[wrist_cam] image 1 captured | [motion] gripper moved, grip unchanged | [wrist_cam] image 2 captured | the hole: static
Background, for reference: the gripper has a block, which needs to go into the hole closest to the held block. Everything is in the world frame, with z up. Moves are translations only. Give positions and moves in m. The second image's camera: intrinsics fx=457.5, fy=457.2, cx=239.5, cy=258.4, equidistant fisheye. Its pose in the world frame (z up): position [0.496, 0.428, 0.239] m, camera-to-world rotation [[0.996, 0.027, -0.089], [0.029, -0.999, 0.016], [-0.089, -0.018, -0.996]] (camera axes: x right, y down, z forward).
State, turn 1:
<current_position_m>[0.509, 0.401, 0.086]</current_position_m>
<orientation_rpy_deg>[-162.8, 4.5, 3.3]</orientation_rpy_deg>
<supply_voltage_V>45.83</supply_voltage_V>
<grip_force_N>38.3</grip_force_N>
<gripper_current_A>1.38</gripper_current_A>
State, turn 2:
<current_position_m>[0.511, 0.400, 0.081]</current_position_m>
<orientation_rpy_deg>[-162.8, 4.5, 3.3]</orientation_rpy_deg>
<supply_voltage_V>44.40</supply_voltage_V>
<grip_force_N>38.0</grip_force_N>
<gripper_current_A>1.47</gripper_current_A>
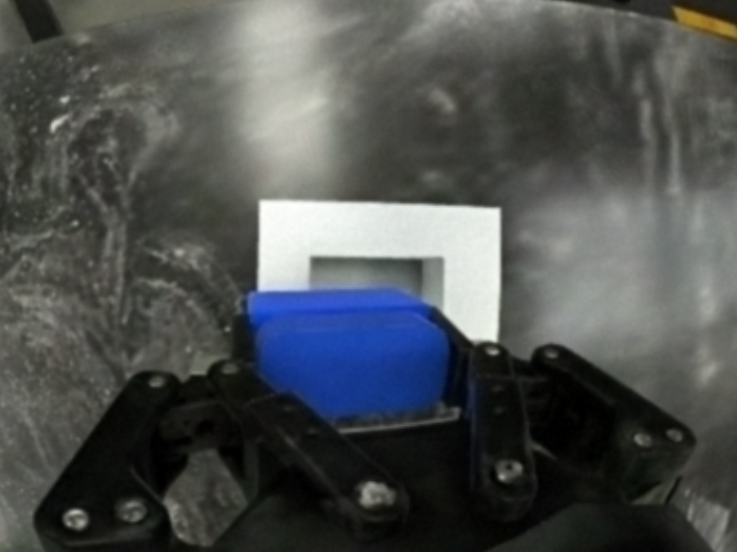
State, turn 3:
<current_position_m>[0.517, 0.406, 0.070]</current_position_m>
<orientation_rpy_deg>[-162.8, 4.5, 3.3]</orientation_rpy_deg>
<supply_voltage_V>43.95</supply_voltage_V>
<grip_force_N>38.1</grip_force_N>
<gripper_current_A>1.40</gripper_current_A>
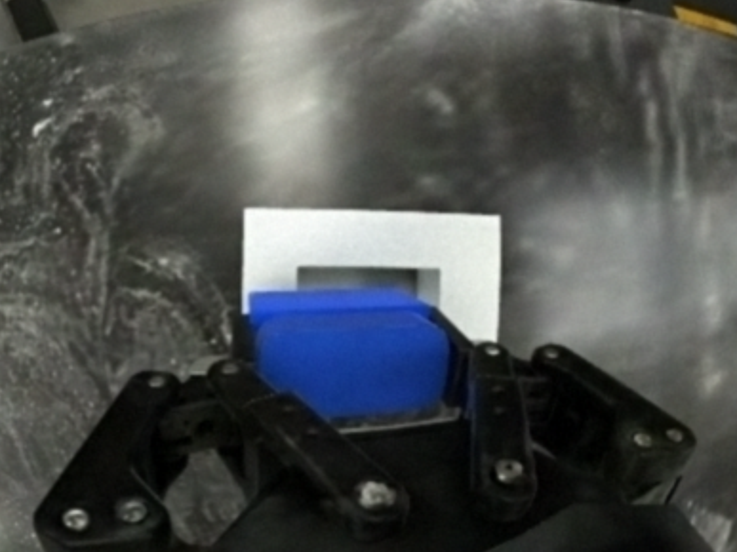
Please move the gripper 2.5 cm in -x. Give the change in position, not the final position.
[-0.025, 0.000, 0.000]
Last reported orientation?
[-162.8, 4.5, 3.3]
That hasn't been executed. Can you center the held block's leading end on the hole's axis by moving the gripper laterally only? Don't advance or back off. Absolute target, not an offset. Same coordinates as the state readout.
[0.537, 0.415, 0.070]
